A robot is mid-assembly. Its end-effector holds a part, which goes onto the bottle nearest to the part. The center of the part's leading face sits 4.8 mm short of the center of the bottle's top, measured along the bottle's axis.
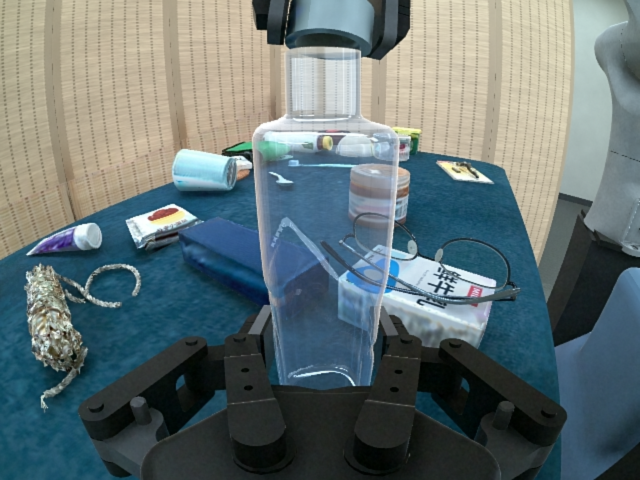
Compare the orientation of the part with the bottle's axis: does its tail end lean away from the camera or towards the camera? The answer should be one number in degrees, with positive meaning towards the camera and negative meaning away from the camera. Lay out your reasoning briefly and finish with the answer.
Leading end at (327,46)
10 mm back along its center line: (330,24)
If it were straight, that would be at (327,22)
The difference has a component of 1.2 px away from the camera
At about 0.58 px/mm, that's 1.2 / 0.58 = 2.1 mm
Its tail end leans asin(2.1 / 10) = 12° that way, so its leading end points towards the camera
Answer: -12
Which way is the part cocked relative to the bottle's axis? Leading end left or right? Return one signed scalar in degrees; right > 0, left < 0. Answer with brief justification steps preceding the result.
Leading end at (327,46)
10 mm back along its center line: (330,24)
If it were straight, that would be at (327,22)
The difference has a component of 2.9 px right
At about 2.57 px/mm, that's 2.9 / 2.57 = 1.1 mm
Its tail end leans asin(1.1 / 10) = 6° that way, so its leading end points left
Answer: -6
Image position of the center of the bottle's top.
(321,52)
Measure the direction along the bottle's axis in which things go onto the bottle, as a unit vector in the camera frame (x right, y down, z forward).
[0.01, 0.89, 0.45]
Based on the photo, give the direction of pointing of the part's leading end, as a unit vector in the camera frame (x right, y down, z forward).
[-0.11, 0.96, 0.26]
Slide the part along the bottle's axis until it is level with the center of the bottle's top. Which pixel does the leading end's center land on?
(327,57)
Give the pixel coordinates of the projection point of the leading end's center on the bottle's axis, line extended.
(321,39)
